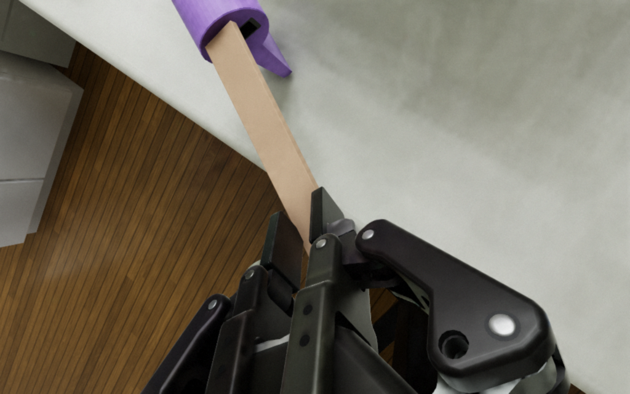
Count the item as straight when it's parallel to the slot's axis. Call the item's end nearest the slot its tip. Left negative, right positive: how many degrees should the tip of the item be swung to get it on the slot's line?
-2.7°
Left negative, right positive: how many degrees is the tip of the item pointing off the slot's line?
2.7°
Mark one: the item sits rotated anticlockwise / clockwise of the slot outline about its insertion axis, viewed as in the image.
anticlockwise
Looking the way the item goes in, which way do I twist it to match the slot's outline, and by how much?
Clockwise, 9.4°
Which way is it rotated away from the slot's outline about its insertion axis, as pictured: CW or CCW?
CCW
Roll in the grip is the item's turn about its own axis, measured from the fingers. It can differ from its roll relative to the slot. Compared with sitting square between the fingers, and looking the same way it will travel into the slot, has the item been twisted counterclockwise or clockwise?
counterclockwise
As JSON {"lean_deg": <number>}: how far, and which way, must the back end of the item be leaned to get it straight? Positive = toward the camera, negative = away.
{"lean_deg": 1.6}
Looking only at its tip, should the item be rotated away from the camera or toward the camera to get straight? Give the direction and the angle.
Away from the camera, 1.6°
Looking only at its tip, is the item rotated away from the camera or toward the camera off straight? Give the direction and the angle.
Toward the camera, 1.6°
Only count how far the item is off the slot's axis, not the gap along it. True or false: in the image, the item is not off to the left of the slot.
False
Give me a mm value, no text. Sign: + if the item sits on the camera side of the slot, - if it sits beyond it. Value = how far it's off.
12.6
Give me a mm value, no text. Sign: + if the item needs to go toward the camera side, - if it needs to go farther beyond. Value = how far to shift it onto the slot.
-12.6
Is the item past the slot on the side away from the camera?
No
